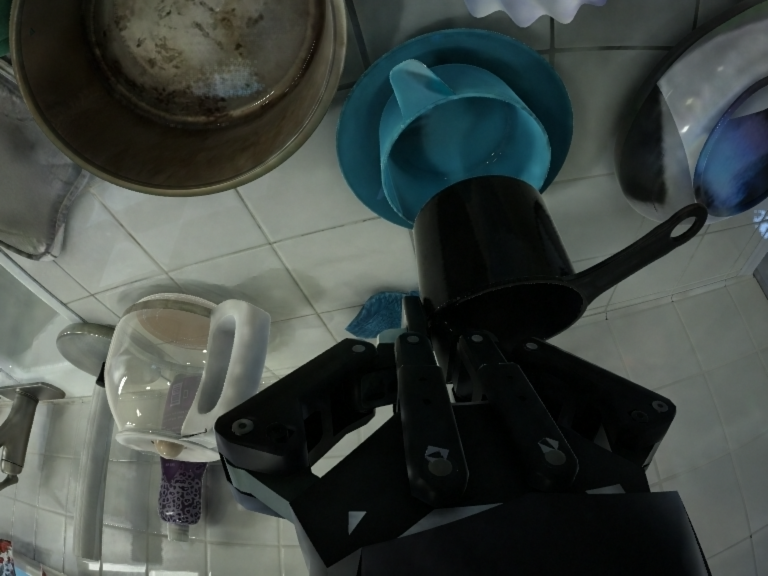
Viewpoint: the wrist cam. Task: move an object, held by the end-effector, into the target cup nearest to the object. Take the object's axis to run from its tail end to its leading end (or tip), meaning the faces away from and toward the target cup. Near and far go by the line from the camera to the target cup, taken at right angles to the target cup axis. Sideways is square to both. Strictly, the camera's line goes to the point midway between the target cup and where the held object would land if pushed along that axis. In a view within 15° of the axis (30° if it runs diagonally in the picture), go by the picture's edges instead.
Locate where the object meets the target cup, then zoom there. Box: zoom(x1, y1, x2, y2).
zoom(290, 50, 640, 400)
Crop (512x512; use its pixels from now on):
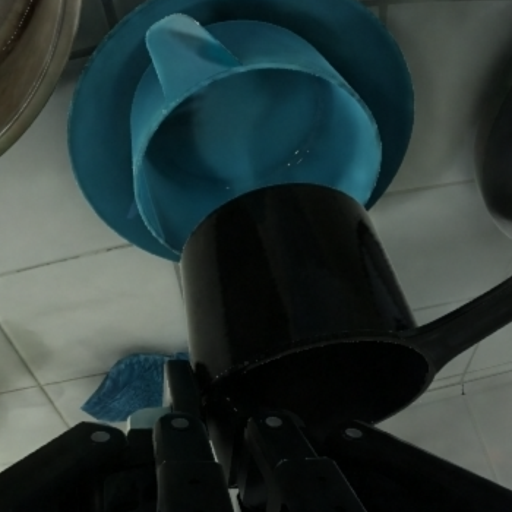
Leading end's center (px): (276,249)
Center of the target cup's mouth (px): (263,179)
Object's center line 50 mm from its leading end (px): (309,373)
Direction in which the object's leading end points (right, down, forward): [-0.08, -0.86, 0.51]
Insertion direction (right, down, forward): [-0.09, -0.81, 0.58]
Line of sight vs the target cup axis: 41°
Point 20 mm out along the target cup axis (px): (277,215)
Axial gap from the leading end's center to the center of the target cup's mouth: 22 mm
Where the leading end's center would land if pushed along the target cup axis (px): (262,209)
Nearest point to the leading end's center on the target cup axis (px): (278,218)

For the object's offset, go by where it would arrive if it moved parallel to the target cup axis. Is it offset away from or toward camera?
Away

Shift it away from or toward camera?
Toward

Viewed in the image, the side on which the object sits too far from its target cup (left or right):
Left

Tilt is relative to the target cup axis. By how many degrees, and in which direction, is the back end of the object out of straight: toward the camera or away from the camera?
5°, away from the camera

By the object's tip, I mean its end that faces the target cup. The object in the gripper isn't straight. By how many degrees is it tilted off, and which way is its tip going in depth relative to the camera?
5°, tip toward the camera

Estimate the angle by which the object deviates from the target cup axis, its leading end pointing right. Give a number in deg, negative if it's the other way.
3

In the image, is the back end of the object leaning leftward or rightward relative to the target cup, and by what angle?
Leftward, 3°
